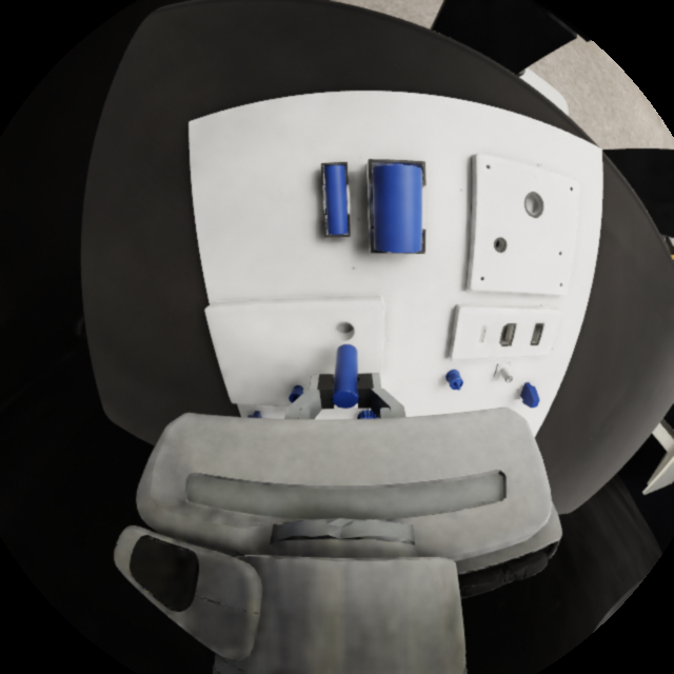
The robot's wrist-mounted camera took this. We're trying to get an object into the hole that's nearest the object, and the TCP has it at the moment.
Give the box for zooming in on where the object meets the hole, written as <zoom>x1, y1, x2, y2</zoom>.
<zoom>280, 290, 420, 430</zoom>
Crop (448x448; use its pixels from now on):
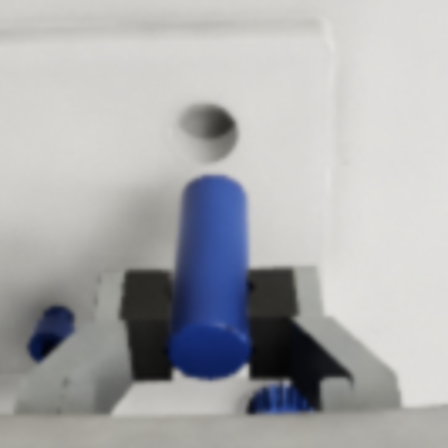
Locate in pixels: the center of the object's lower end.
[214, 201]
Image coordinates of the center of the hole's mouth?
[204, 134]
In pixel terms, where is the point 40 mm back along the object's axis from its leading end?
[209, 318]
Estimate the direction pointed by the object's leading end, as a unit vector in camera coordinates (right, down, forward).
[0.05, -0.54, 0.84]
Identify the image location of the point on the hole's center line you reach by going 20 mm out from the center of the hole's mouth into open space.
[201, 172]
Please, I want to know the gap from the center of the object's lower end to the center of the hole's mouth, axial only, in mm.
16.8 mm
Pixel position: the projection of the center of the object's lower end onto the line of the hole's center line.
[201, 166]
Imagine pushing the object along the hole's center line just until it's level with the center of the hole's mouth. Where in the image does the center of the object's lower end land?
[215, 167]
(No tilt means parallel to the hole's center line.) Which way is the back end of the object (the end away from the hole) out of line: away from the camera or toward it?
Away from the camera
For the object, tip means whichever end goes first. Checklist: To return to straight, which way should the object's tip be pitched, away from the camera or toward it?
The tip should be pitched 6° away from the camera.
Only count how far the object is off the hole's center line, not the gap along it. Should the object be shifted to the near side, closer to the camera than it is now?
Yes
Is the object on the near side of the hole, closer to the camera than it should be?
No
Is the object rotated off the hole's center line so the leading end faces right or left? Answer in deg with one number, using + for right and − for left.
0
